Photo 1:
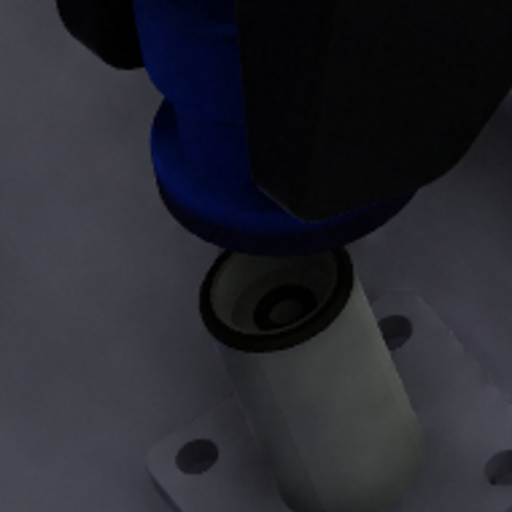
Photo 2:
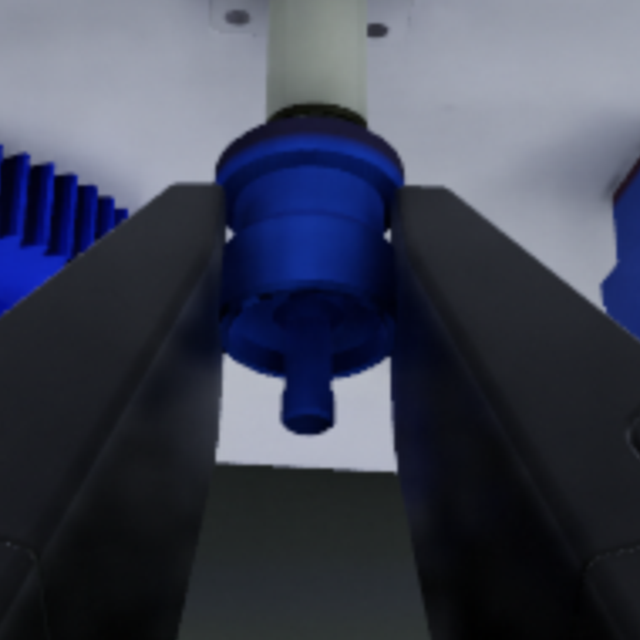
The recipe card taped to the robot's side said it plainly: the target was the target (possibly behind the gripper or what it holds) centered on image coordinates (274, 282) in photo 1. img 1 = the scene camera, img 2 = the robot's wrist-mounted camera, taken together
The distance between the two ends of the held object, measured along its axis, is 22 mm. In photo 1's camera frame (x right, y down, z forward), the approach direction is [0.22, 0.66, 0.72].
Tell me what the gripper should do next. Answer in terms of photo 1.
Swing the held object's tail end 9° to the left and 4° toward the viewer, pivoting on its leading end. Move the held object 3 mm to the left and 2 mm toward the viewer. Then push it straight on.
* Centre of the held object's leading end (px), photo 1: (295, 169)
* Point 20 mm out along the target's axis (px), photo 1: (169, 35)
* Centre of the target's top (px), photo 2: (316, 135)
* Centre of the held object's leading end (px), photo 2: (309, 171)
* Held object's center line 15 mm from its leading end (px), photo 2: (308, 335)
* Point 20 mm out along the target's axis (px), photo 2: (315, 366)
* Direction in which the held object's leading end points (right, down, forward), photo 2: [0.02, -0.79, 0.61]
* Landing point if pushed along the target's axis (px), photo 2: (309, 111)
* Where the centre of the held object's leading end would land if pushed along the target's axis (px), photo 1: (322, 234)
